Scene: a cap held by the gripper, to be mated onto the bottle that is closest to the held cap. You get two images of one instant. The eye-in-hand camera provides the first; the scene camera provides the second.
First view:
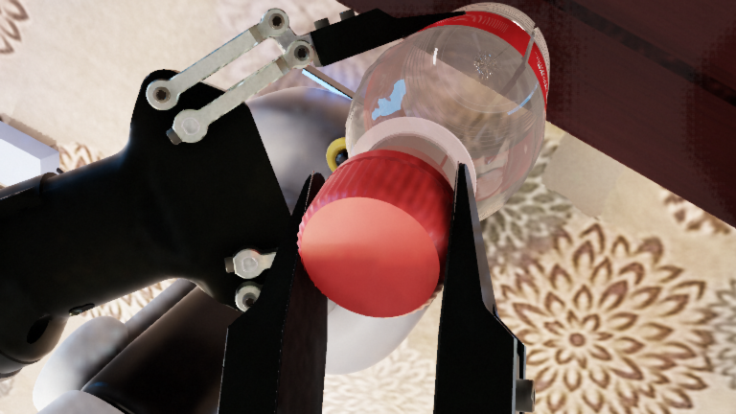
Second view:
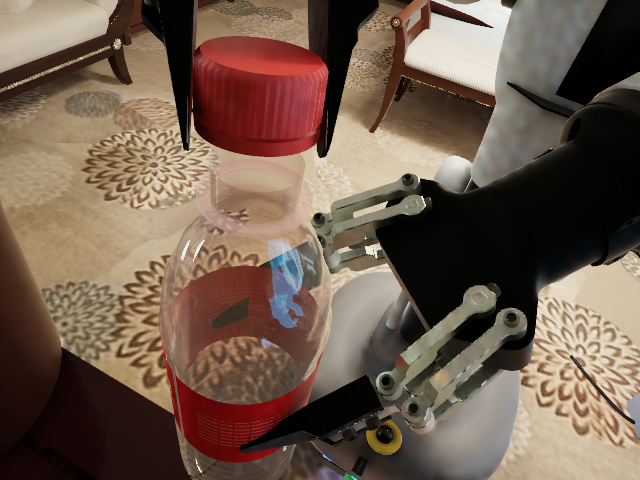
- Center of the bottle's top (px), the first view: (408, 183)
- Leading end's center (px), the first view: (390, 215)
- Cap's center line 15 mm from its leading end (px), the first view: (371, 253)
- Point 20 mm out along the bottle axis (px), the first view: (387, 214)
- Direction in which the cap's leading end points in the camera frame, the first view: [0.27, -0.48, 0.84]
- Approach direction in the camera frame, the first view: [0.28, -0.36, 0.89]
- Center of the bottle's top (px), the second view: (255, 192)
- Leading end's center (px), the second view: (257, 127)
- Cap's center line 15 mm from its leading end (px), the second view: (262, 65)
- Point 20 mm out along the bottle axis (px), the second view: (260, 130)
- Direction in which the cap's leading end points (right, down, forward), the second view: [-0.15, 0.78, 0.60]
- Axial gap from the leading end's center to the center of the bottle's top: 21 mm
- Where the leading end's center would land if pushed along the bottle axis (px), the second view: (252, 192)
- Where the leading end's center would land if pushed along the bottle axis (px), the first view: (411, 183)
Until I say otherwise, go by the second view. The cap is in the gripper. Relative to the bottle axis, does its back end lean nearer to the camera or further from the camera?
Further
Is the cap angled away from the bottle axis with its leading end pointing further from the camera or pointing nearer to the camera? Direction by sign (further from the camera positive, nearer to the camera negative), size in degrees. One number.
-7
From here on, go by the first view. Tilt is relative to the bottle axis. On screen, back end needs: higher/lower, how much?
Higher, 7°
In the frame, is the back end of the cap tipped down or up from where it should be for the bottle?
down
